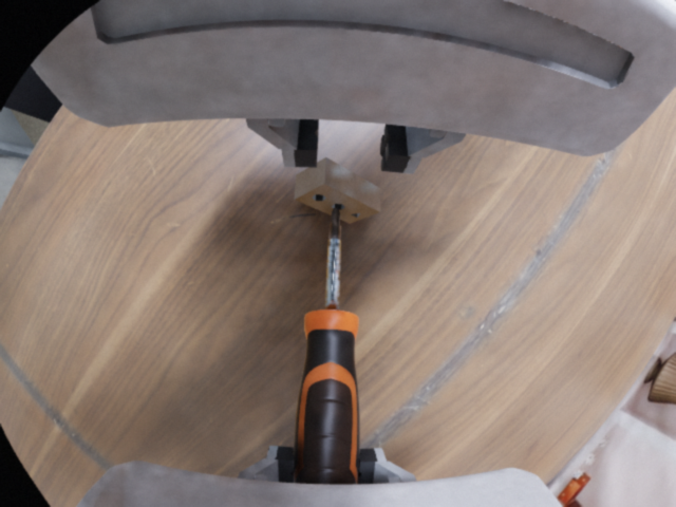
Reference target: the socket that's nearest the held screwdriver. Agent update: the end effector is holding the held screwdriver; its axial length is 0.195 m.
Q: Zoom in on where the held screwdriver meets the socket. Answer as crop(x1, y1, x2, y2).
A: crop(280, 180, 390, 290)
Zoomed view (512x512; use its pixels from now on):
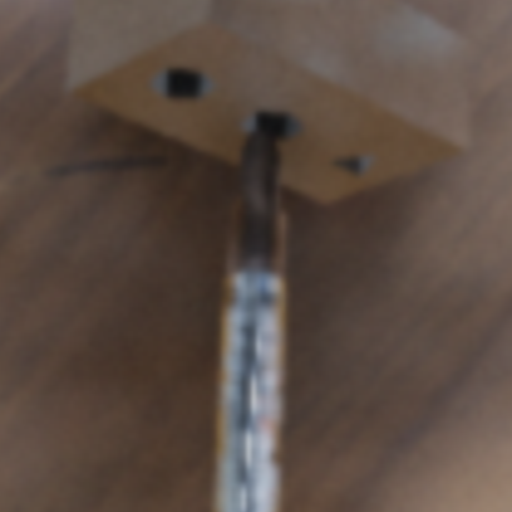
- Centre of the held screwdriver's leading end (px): (261, 131)
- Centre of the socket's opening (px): (272, 126)
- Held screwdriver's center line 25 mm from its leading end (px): (255, 286)
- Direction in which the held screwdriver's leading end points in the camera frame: [0.03, -0.92, 0.39]
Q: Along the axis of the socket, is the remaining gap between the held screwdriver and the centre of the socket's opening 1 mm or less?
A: Yes
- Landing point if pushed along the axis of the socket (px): (261, 130)
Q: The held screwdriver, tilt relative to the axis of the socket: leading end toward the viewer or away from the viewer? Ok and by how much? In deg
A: 3.9° away
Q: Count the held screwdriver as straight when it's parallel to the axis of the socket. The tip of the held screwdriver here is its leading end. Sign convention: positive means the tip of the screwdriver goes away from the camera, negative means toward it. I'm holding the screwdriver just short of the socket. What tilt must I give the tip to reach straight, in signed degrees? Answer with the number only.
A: -3.9
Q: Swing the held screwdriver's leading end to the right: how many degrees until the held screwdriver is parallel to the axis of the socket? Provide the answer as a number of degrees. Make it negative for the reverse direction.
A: -0.3
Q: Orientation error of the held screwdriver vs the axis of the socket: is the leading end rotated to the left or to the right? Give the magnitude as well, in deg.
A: 0.3° right
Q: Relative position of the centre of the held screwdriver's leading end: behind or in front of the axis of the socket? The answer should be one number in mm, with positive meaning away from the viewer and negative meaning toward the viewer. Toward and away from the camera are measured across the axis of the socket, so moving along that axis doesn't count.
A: 1.7
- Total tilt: 3.9°
